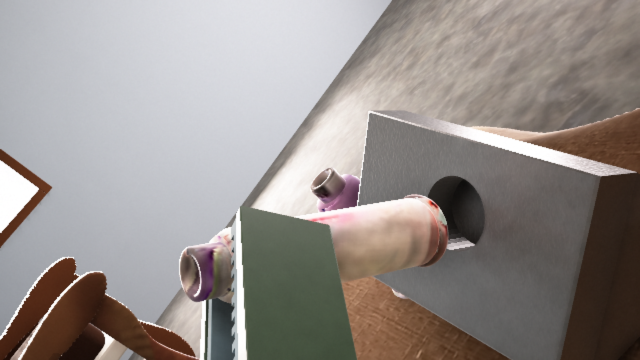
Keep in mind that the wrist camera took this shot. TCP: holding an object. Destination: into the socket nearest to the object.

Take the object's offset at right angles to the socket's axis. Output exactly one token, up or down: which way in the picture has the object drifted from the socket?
down
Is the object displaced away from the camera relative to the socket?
Yes
